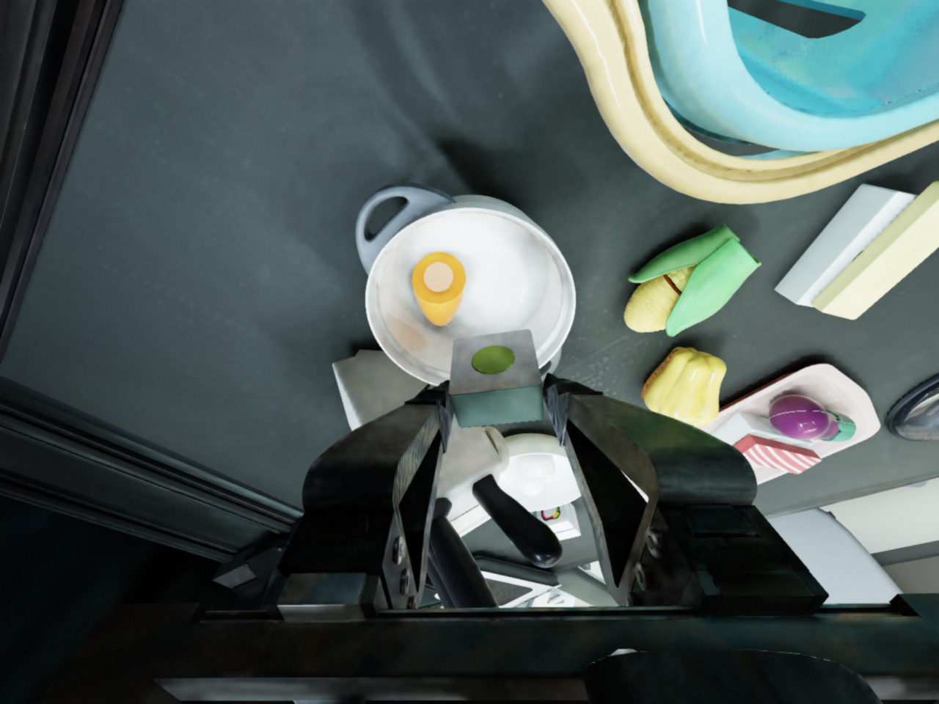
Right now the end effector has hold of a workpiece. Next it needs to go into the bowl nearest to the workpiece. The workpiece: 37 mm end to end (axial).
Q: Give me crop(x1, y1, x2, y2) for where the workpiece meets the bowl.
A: crop(270, 50, 690, 470)
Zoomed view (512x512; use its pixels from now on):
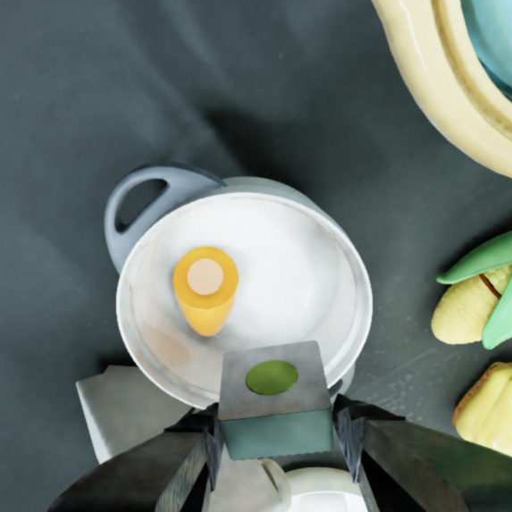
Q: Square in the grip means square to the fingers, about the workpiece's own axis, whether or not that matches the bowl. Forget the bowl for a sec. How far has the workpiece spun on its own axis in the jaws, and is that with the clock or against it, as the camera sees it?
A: 8 degrees against the clock
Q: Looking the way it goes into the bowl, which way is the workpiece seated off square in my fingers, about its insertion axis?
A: Counterclockwise
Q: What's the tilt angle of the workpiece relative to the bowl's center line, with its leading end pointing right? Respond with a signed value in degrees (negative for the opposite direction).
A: 0
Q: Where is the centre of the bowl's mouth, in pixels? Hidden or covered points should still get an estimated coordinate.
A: [244, 325]
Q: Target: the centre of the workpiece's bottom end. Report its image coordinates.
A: [273, 366]
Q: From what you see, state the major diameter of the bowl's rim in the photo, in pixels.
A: 249
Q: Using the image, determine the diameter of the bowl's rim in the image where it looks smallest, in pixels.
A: 216
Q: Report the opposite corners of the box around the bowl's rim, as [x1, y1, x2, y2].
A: [120, 196, 369, 413]
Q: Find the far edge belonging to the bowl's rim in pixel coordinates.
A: [248, 413]
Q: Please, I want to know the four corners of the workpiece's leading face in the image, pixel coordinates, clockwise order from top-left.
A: [223, 352], [317, 339], [320, 380], [233, 390]
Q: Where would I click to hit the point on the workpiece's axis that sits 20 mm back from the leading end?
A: [275, 401]
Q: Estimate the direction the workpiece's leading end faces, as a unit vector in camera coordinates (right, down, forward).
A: [0.02, -0.63, 0.78]
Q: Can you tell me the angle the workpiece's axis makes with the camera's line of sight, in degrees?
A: 39
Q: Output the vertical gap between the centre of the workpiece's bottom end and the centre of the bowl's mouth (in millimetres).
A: 29.5
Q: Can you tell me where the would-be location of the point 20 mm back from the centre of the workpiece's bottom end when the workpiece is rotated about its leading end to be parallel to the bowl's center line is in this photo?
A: [275, 400]
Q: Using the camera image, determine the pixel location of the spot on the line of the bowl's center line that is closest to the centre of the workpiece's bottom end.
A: [243, 364]
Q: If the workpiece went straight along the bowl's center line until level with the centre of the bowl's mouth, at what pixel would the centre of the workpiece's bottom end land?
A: [270, 327]
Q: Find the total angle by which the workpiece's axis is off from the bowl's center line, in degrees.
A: 1
